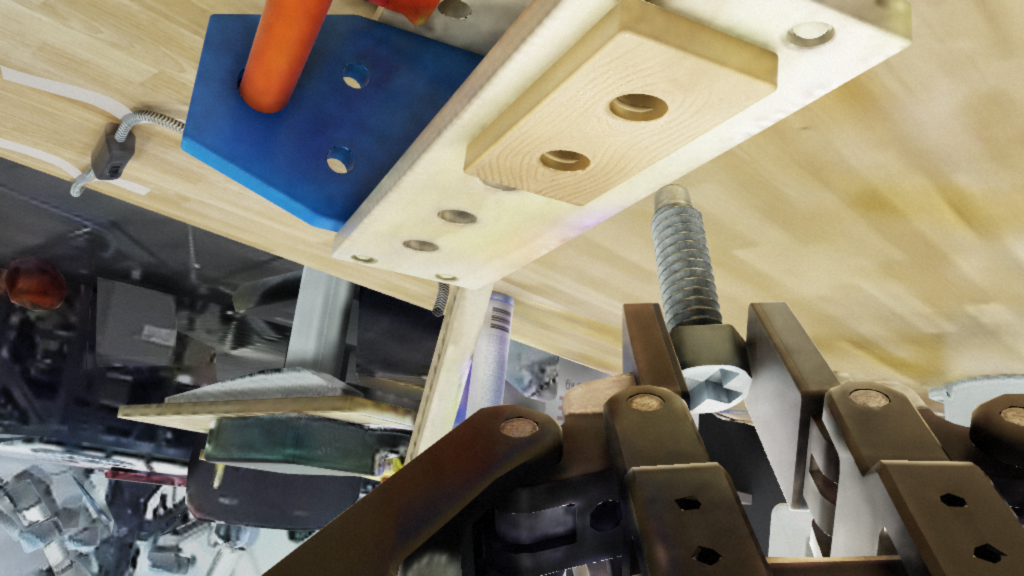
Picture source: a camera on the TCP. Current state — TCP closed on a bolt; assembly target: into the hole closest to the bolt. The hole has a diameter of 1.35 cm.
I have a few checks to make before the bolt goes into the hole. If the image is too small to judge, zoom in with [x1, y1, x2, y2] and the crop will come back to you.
[490, 0, 900, 410]
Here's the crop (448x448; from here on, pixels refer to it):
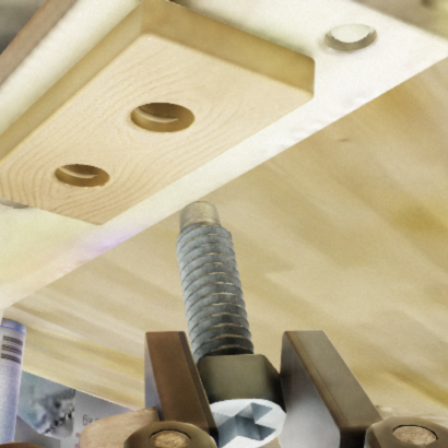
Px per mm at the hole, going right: 4.7
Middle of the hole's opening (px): [162, 118]
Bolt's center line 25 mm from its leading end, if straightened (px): [191, 329]
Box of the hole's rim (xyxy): [130, 102, 194, 133]
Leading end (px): [198, 213]

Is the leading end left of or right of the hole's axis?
Right

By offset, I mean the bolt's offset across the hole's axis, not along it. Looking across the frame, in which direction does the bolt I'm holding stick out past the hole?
To the right.

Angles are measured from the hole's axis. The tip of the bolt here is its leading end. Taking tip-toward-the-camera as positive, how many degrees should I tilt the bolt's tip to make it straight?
20 degrees

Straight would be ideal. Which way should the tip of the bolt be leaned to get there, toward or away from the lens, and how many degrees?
Toward the lens, 20°
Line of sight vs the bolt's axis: 48°

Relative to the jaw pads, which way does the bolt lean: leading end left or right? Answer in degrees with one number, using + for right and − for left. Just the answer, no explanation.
-1
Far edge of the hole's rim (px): [161, 133]

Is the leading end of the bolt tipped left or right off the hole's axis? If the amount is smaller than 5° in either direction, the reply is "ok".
Left

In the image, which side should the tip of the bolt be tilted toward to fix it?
Right
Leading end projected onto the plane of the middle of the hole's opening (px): [204, 122]

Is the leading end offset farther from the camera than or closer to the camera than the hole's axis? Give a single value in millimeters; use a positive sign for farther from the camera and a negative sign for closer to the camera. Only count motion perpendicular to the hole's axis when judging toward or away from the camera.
1.1
